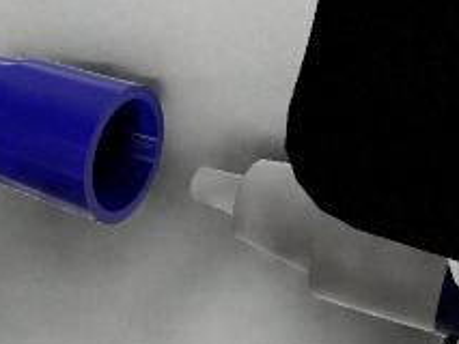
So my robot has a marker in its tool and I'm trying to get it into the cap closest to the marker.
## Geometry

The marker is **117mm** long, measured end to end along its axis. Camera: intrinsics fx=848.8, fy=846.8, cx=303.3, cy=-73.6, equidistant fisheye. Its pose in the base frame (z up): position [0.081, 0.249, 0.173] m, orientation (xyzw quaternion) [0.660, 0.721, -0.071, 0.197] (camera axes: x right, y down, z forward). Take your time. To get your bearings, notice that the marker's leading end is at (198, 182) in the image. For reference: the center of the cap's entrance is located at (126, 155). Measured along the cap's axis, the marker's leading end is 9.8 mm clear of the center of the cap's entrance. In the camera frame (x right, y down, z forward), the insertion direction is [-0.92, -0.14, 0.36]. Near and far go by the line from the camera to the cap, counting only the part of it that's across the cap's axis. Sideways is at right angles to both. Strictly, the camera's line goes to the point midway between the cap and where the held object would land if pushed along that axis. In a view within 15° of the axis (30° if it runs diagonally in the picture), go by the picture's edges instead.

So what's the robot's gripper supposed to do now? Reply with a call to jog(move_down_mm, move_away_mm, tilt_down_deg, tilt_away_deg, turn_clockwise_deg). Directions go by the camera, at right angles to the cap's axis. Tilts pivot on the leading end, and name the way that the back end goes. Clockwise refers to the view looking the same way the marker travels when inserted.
jog(-0.6, -1.7, -2, 0, 0)
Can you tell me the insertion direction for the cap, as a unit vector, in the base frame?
[-0.02, -1.00, 0.00]
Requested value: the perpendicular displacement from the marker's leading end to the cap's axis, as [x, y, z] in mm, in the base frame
[-1.4, 0.0, 1.1]
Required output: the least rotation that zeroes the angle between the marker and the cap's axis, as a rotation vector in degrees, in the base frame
[-1, 0, 2]
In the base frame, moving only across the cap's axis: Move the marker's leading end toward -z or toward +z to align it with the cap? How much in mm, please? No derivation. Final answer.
+z, 1 mm
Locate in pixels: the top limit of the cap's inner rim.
(143, 99)
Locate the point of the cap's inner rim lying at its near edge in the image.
(96, 146)
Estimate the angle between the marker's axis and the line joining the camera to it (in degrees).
66°
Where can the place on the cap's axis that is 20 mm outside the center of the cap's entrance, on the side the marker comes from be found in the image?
(271, 197)
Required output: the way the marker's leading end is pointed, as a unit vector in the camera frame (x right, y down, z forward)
[-0.91, -0.17, 0.37]
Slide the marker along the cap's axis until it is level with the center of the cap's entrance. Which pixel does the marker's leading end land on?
(131, 161)
